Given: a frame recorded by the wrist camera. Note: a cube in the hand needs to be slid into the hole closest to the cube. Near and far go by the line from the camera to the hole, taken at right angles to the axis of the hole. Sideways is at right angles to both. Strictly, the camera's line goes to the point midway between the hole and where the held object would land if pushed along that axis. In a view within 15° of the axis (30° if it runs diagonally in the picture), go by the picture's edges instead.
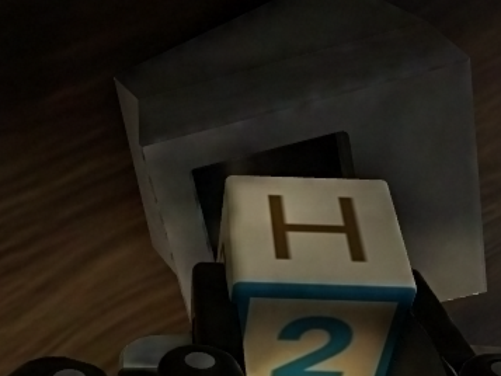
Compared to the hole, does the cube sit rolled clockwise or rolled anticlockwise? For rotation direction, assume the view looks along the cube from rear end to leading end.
Clockwise
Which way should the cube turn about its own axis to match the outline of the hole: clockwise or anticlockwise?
Anticlockwise
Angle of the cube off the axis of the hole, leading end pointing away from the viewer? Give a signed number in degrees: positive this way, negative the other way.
-12
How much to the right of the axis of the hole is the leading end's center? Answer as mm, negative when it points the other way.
+1.6
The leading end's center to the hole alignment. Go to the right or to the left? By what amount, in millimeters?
1.6 mm left
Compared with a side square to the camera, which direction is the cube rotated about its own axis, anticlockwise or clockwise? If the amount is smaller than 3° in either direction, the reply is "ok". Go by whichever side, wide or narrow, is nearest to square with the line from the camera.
Clockwise
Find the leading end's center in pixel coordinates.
[295, 236]
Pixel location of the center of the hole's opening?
[281, 221]
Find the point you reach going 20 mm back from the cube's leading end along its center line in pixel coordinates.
[305, 307]
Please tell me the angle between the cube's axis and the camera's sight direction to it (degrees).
41
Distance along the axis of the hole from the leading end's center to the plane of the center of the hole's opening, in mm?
8.1 mm
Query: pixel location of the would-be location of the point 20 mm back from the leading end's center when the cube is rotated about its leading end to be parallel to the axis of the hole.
[312, 286]
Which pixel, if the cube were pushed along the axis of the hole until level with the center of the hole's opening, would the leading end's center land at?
[288, 218]
